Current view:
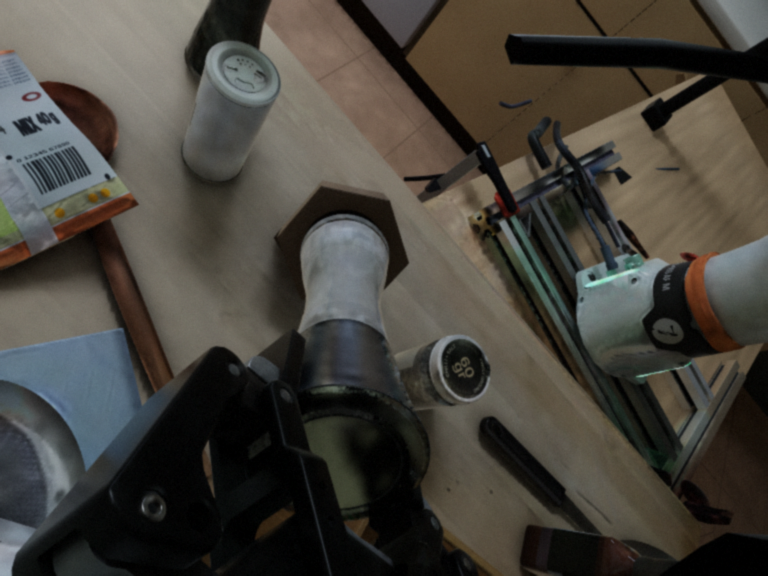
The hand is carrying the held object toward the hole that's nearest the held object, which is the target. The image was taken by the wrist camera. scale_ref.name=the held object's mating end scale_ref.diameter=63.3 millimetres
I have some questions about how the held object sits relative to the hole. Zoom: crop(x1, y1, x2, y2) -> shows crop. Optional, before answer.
crop(110, 100, 510, 500)
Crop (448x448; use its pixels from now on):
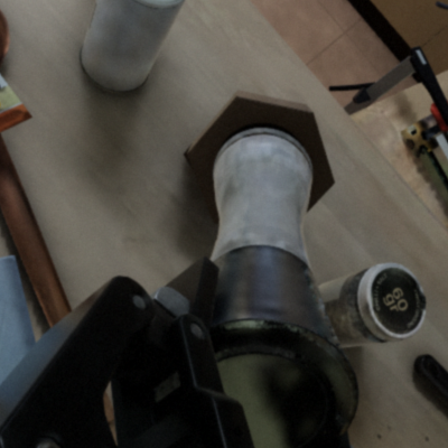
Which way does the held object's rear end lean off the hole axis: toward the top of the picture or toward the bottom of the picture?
Down
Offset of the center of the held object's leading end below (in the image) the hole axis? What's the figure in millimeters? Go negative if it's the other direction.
-2.7
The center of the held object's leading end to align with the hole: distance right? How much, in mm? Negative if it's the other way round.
0.2
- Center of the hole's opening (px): (262, 169)
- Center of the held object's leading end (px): (263, 175)
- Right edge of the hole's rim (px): (308, 168)
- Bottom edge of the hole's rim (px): (263, 213)
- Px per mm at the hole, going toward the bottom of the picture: 1.4
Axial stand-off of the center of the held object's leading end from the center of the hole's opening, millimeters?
Unclear from nearly end-on: roughly 2 to 39 mm. A side view would settle it.
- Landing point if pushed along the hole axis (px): (262, 165)
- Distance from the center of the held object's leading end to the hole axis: 2.7 mm
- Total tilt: 8.1°
